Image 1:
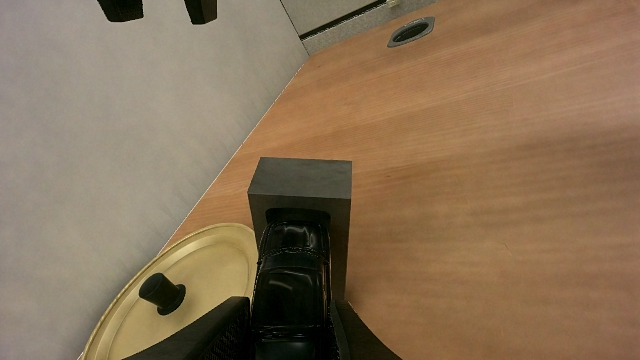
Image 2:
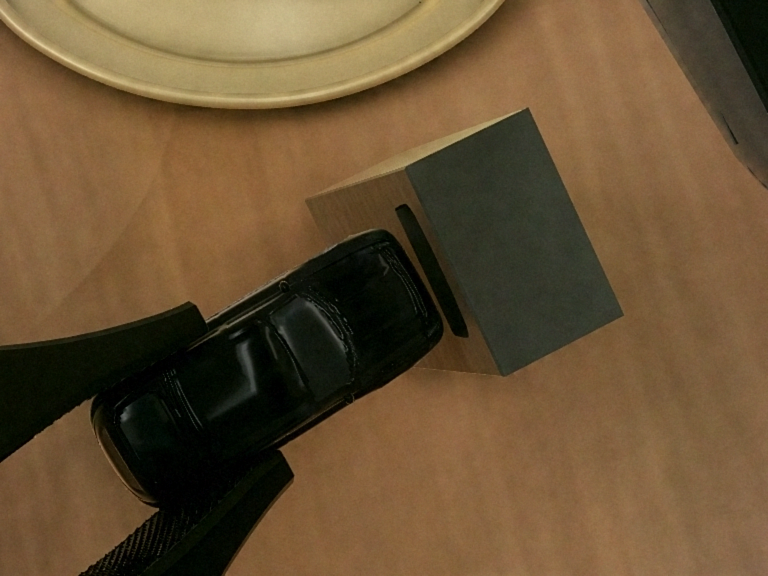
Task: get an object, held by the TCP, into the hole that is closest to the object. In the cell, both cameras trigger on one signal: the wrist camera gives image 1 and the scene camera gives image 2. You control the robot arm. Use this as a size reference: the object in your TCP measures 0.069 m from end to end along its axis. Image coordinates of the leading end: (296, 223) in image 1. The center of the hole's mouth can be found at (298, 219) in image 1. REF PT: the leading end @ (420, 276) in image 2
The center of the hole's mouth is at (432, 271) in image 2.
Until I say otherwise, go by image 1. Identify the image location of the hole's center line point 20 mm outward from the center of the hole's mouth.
(291, 255)
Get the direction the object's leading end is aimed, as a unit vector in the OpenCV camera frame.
[0.00, -0.70, 0.71]
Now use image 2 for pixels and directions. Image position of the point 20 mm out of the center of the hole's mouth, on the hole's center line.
(341, 316)
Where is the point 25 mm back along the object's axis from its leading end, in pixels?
(308, 343)
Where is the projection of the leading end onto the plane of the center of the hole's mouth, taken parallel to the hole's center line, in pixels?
(433, 270)
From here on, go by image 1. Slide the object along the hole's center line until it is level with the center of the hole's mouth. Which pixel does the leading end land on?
(297, 218)
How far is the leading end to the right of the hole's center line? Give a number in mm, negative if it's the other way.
-0.2
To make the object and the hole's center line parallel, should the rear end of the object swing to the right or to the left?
Left
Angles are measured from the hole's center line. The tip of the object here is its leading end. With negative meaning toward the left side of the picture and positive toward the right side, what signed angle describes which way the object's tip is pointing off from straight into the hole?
-5.9°
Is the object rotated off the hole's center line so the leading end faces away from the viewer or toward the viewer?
Toward
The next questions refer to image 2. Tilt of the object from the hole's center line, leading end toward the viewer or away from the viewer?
Toward
